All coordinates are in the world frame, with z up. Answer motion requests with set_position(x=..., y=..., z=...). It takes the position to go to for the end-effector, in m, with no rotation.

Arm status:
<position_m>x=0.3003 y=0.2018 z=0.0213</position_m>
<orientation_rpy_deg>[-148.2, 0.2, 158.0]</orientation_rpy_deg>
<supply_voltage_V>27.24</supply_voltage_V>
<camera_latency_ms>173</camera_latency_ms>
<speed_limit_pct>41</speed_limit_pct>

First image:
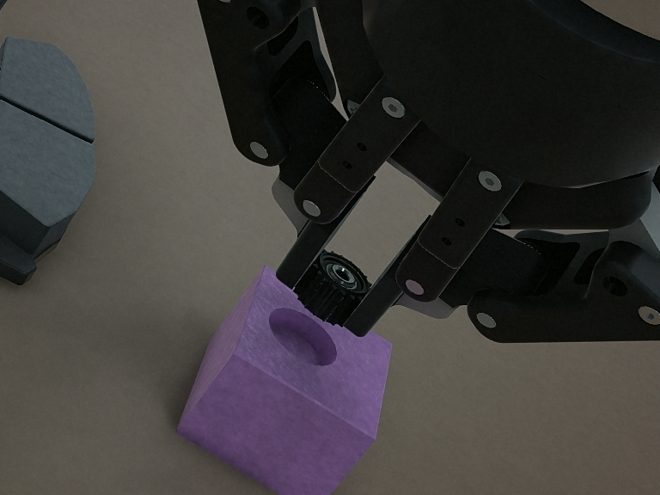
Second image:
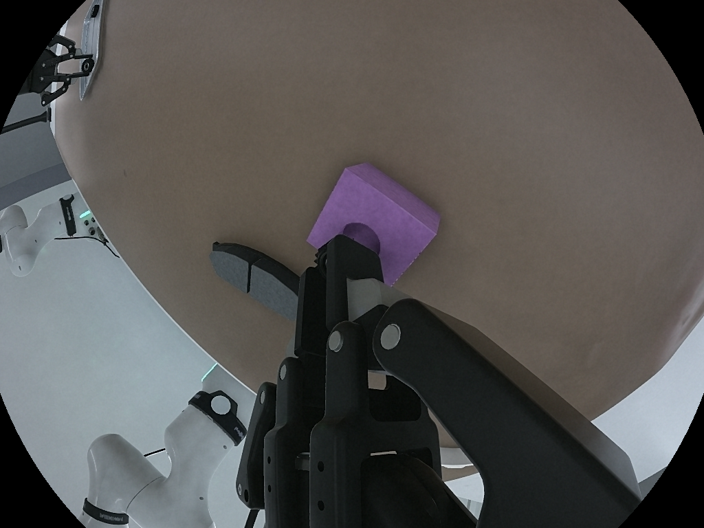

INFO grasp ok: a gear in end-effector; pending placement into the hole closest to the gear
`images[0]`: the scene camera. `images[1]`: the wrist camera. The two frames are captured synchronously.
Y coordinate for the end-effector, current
0.2018
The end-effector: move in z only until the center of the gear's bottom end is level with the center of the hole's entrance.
set_position(x=0.3003, y=0.2018, z=0.0096)
